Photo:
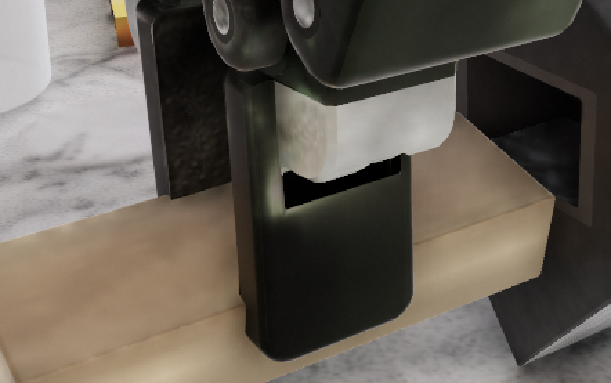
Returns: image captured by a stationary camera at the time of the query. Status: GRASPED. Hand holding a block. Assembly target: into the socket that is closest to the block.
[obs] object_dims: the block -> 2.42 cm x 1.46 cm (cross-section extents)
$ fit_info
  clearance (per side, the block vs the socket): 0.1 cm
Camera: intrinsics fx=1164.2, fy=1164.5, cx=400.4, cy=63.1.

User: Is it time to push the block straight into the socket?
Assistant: No. Twist the block 12° counterclockwise, as seen from its back end. Move the block 8 mm up in the image and 7 mm toward the camera. Then push it straight in.
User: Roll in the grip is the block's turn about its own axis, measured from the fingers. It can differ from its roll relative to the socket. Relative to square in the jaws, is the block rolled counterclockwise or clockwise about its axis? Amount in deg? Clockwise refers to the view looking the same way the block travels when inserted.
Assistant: clockwise, 13°
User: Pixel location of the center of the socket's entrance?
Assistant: (520, 124)
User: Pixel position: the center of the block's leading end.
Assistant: (498, 190)
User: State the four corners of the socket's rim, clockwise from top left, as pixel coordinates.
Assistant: (467, 46), (581, 99), (578, 208), (467, 145)
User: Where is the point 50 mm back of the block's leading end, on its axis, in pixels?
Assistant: (189, 294)
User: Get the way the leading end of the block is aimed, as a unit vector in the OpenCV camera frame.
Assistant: [0.84, -0.21, 0.50]
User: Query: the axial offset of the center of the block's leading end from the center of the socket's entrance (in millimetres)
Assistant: 3 mm
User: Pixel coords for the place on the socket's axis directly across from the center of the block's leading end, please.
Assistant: (504, 128)
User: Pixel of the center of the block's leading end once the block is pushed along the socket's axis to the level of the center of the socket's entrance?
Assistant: (514, 185)
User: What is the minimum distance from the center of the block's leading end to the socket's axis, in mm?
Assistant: 11 mm
